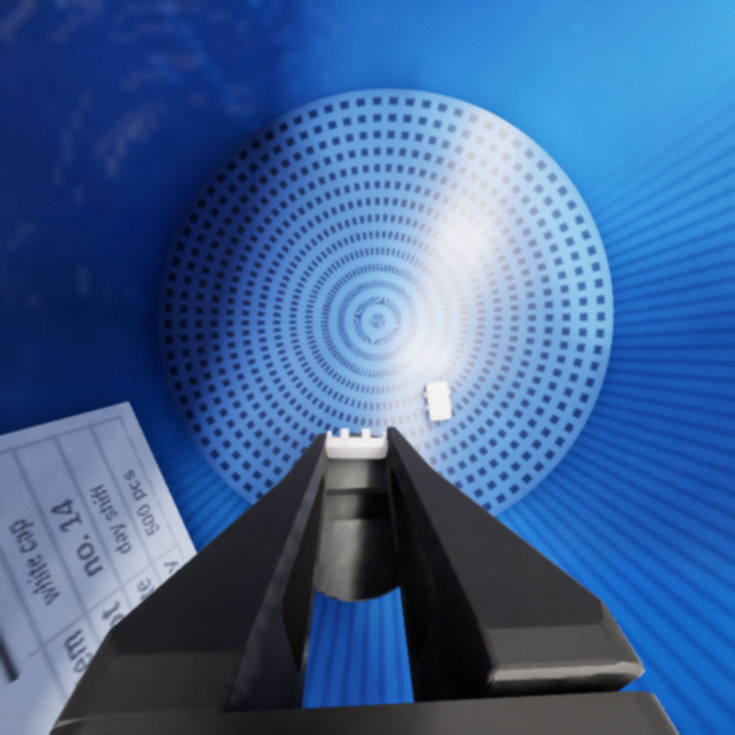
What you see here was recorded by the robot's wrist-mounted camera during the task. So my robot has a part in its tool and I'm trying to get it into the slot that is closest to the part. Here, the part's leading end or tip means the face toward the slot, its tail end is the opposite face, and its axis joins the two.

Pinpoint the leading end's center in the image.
(356, 451)
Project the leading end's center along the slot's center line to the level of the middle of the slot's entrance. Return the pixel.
(356, 452)
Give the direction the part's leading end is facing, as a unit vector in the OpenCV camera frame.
[-0.03, 0.60, 0.80]
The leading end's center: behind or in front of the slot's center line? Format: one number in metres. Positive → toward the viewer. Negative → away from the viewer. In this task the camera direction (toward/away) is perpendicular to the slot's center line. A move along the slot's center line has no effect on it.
-0.0195
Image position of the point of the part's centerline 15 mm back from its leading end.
(356, 437)
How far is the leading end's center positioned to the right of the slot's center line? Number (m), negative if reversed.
-0.0014
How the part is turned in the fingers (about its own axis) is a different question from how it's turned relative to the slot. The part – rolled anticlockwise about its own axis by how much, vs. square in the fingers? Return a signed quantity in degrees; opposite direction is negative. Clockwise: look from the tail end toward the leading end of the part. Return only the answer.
-1
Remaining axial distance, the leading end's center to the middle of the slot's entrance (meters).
Hard to tell when looking along the axis: probably 0.0000 to 0.0050 m. A side view would settle it.
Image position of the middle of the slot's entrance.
(356, 503)
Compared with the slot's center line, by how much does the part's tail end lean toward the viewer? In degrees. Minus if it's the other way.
1
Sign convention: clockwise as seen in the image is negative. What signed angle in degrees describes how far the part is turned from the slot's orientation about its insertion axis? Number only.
-3
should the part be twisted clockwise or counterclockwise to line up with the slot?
counterclockwise
